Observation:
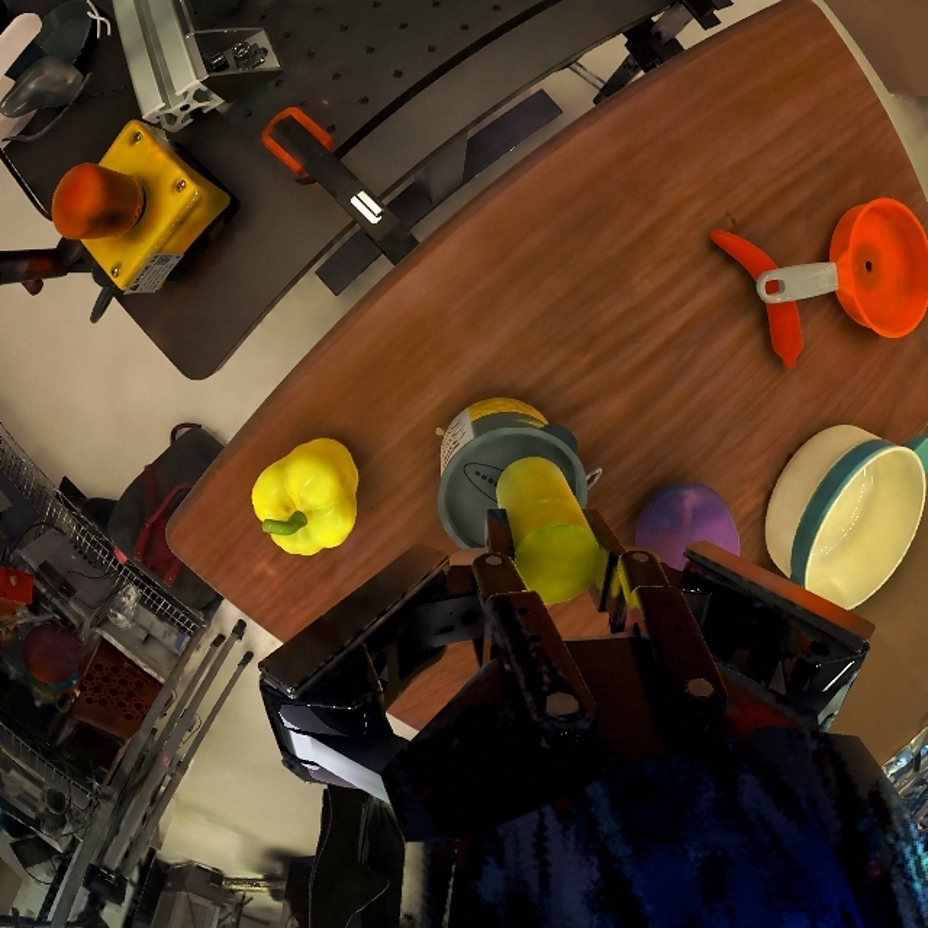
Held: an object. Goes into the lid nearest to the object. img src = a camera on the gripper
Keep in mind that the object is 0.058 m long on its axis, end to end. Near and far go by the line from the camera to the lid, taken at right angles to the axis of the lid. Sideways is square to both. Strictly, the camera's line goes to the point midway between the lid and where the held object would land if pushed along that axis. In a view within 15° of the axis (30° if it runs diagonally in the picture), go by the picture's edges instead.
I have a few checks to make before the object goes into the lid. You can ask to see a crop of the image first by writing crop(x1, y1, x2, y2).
crop(380, 360, 660, 640)
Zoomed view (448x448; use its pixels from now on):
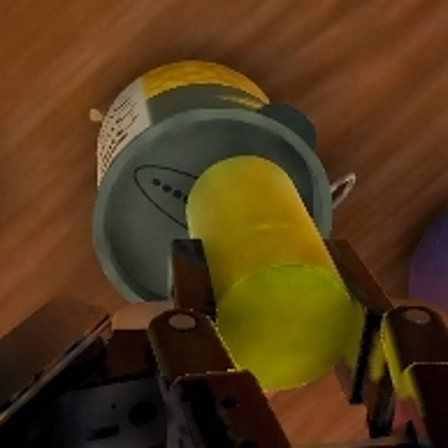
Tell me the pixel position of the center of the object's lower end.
[242, 208]
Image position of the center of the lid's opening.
[215, 225]
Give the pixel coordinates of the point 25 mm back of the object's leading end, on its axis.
[256, 252]
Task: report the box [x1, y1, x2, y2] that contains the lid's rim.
[105, 120, 321, 317]
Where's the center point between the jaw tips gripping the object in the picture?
[258, 277]
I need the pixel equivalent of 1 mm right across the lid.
3.7
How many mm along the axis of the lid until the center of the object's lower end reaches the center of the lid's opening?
3 mm
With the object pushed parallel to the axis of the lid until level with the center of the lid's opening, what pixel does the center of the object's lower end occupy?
[240, 202]
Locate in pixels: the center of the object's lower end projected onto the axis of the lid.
[217, 231]
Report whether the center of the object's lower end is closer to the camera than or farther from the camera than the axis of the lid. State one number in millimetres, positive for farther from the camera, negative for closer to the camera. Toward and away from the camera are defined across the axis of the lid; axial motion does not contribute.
-4
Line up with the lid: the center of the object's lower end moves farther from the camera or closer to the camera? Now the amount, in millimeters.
4 mm farther
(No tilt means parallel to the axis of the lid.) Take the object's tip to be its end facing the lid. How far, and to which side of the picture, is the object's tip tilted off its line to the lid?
2.2° to the right
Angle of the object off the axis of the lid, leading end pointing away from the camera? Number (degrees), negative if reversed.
+1.6
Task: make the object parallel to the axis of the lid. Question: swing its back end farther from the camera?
yes
